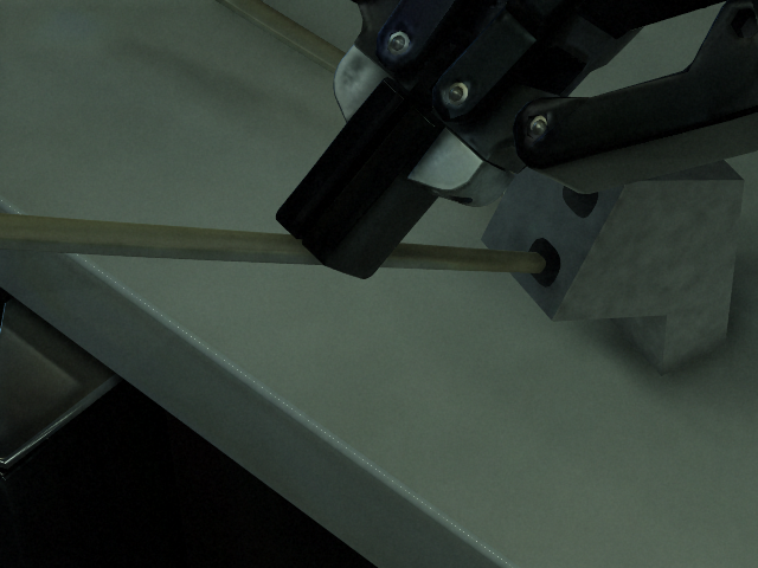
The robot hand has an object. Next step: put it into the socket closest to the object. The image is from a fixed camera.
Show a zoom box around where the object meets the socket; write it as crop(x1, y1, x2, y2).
crop(450, 180, 590, 320)
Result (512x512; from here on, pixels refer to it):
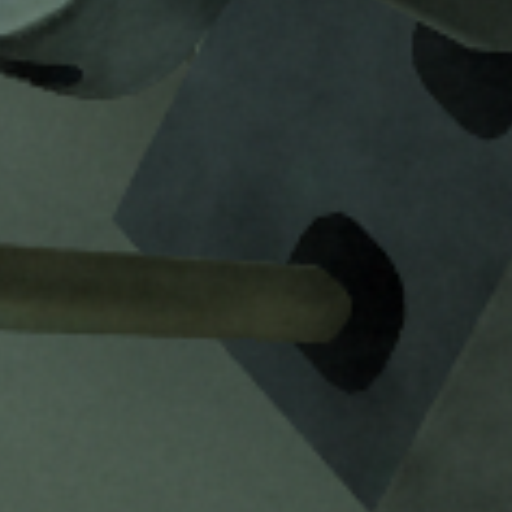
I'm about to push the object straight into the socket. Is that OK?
No. Tilt the object's rear end 2.6° toward the bottom of the picture and 17.4° further from the camera, pivoting on its leading end. Then push it straight in.
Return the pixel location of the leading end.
(316,304)
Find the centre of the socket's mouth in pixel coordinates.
(341,303)
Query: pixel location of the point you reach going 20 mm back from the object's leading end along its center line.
(163,294)
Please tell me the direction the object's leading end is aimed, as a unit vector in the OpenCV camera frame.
[0.54, 0.02, 0.84]
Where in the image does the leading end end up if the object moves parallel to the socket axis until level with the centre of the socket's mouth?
(343,303)
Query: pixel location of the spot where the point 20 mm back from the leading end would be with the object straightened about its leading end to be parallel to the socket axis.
(88,312)
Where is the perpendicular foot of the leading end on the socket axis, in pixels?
(314,304)
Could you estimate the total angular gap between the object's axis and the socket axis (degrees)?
17.6
